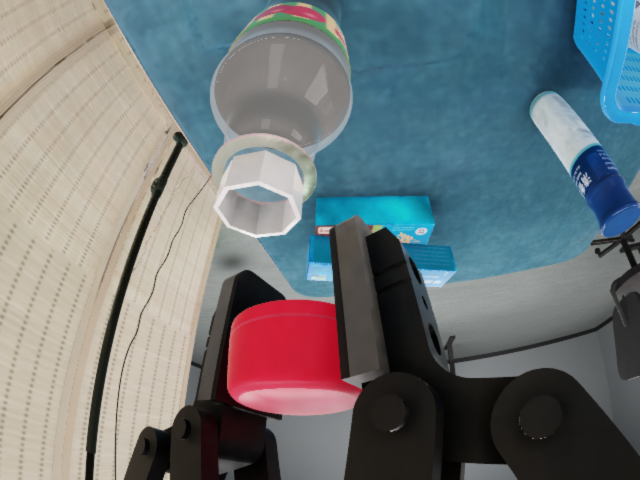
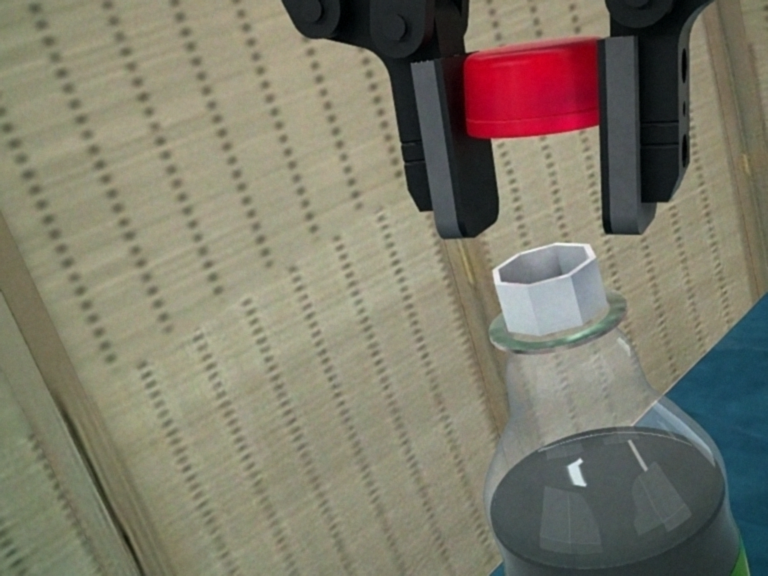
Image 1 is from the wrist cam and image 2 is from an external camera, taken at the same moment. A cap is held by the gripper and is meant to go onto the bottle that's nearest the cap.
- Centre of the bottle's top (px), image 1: [256, 212]
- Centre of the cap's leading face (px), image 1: [299, 335]
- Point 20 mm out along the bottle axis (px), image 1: [246, 275]
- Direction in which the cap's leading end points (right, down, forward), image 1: [-0.02, -0.72, 0.69]
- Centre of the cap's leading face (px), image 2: [541, 124]
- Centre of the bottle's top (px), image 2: [542, 263]
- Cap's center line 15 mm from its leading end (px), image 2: [535, 50]
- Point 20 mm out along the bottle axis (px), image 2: [521, 183]
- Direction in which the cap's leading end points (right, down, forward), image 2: [0.14, 0.95, 0.28]
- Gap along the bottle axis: 34 mm
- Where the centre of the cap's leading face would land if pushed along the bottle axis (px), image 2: [579, 274]
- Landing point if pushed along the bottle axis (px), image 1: [305, 215]

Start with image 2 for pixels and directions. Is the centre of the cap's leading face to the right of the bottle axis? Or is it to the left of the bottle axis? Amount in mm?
Right, 7 mm

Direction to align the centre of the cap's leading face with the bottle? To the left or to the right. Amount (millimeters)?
Left, 7 mm

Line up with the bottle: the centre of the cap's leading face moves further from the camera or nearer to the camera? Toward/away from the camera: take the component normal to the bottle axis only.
Further

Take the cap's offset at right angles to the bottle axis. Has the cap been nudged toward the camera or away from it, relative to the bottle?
Toward it

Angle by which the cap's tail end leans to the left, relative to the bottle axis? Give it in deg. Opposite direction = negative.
-9

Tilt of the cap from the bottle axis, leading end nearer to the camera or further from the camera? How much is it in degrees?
Nearer, 4 degrees

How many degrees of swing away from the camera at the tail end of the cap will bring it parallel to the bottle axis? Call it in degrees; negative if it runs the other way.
-4

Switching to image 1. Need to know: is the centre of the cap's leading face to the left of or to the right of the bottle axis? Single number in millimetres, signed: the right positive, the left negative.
14

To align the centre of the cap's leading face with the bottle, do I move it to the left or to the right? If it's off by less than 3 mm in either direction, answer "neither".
Left
